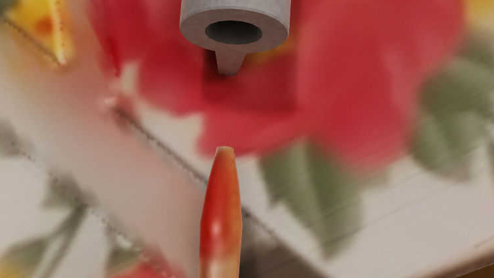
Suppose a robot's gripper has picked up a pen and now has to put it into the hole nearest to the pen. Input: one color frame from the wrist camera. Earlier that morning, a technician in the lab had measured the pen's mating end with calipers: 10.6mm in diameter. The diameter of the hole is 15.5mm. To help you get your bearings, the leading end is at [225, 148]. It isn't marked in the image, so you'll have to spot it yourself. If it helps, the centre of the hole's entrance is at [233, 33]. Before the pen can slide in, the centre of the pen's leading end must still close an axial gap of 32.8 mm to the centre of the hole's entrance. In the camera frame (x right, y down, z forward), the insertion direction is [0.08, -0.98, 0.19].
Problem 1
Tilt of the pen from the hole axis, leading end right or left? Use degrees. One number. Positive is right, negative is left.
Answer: -1
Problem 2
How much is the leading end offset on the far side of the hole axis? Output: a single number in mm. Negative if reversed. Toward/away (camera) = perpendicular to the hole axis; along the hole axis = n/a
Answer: -2.7
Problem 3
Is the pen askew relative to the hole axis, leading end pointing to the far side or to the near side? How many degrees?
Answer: 2 deg to the far side
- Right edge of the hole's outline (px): [263, 34]
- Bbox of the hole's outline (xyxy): [205, 20, 262, 44]
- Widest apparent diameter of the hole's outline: 58 px
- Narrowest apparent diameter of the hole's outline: 24 px
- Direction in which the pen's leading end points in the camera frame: [0.06, -0.97, 0.23]
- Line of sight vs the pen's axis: 74 deg
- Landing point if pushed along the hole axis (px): [234, 28]
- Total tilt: 3 deg
